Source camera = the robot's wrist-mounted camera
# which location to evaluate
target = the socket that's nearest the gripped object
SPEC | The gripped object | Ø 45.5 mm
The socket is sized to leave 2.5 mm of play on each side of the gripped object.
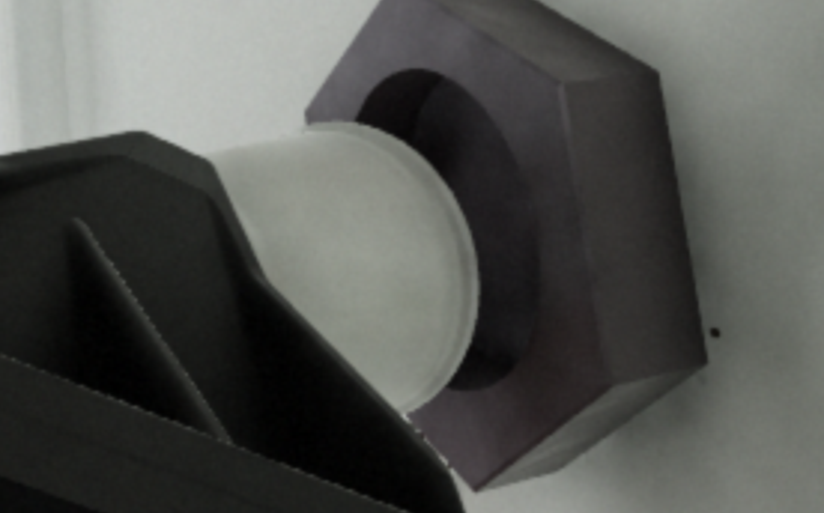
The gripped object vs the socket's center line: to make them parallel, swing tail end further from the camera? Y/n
yes
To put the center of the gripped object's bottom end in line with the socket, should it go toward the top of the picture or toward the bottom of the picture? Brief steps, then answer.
Leading end at [346, 267], socket at [431, 226]
Gap along the axis ≈ 14.9 mm
Pushed straight in, it lands at [424, 254]
Its miss has a component of 26.1 px toward the bottom of the picture
Scale that way ≈ 6.46 px/mm
Offset = 26.1 / 6.46 = 4.0 mm
So: up
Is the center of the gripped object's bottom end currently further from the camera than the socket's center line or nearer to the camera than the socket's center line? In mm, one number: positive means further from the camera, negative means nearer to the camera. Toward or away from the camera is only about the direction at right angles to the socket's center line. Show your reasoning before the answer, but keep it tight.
Leading end at [346, 267], socket at [431, 226]
Gap along the axis ≈ 14.9 mm
Pushed straight in, it lands at [424, 254]
Its miss has a component of 13.3 px further from the camera
Scale that way ≈ 3.58 px/mm
Offset = 13.3 / 3.58 = 3.7 mm
So: 3.7
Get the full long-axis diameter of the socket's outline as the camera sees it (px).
329
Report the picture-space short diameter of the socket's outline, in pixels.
184
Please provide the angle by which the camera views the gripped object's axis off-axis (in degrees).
32
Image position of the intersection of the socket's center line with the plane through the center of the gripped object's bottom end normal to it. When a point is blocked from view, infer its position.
[353, 239]
